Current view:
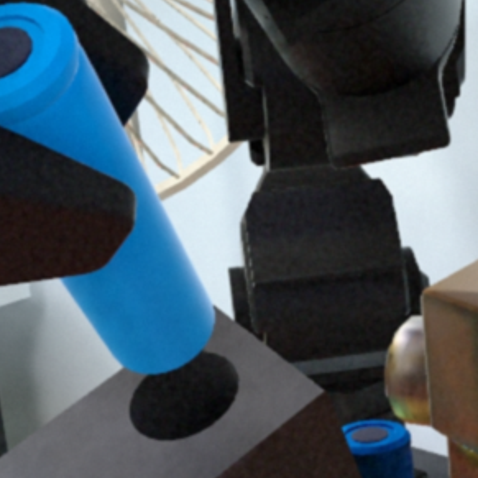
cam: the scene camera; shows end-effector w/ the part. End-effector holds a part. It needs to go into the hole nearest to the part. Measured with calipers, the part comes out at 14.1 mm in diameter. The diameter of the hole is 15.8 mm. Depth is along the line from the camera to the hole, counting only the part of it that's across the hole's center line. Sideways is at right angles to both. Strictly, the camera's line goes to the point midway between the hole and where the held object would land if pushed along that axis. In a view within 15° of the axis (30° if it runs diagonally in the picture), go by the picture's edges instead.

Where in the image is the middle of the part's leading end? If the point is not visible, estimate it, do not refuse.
[163, 328]

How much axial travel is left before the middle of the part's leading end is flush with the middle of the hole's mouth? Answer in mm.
14 mm

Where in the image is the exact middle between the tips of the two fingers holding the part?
[126, 162]

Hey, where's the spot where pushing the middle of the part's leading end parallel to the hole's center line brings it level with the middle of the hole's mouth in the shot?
[198, 398]

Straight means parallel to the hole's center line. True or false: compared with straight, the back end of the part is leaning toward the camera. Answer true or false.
true

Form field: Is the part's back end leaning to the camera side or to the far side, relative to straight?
The back end leans 15° to the camera side.

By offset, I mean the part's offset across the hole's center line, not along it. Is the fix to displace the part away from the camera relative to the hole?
Yes

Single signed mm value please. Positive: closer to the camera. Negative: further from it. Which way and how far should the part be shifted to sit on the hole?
-2

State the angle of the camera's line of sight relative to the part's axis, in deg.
36

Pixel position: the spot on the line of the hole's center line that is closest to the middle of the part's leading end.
[147, 325]

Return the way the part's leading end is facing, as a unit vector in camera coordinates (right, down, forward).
[0.19, 0.56, 0.81]

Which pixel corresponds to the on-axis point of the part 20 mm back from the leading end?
[109, 238]

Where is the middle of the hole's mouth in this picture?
[183, 394]

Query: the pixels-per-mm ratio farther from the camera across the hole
4.9

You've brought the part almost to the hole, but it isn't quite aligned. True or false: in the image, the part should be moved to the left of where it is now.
True

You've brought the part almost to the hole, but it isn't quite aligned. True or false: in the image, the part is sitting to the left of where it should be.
False

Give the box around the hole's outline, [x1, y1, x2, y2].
[129, 352, 238, 440]
